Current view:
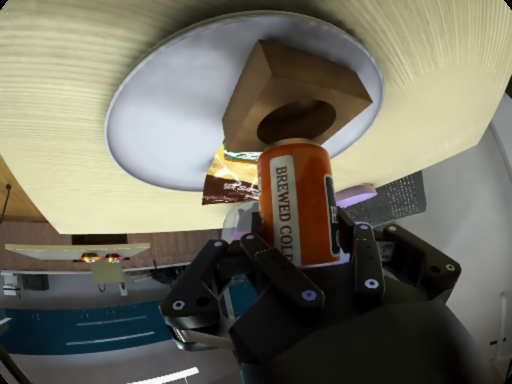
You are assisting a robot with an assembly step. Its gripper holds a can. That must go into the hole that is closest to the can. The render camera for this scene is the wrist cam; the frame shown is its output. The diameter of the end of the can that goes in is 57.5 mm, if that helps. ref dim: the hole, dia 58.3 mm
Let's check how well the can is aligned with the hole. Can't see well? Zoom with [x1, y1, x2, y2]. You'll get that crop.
[180, 60, 410, 290]
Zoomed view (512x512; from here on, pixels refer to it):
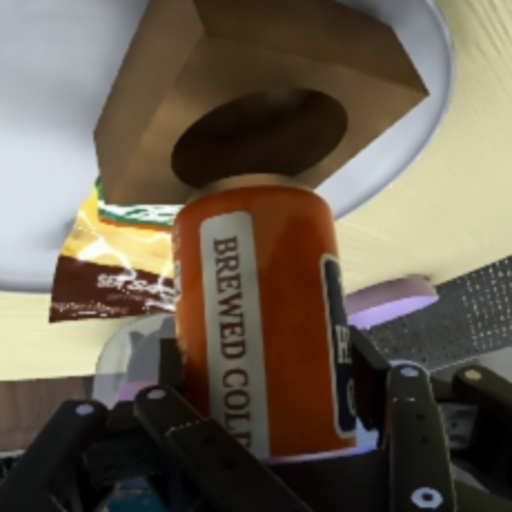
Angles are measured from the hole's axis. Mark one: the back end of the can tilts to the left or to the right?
left
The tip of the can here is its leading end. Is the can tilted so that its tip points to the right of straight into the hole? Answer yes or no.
yes
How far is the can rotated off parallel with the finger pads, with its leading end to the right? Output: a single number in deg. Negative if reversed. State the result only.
0
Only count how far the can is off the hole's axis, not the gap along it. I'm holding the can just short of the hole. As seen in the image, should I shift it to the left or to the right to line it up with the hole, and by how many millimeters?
To the right, 9.3 mm
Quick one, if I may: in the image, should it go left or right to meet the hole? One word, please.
right
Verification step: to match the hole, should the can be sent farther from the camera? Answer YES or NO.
NO
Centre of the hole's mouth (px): [261, 147]
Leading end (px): [249, 201]
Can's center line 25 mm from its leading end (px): [256, 268]
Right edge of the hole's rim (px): [348, 122]
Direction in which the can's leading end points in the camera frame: [-0.05, -0.97, 0.23]
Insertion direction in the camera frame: [-0.20, -0.94, 0.27]
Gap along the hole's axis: 5.8 mm
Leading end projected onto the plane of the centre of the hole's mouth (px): [245, 188]
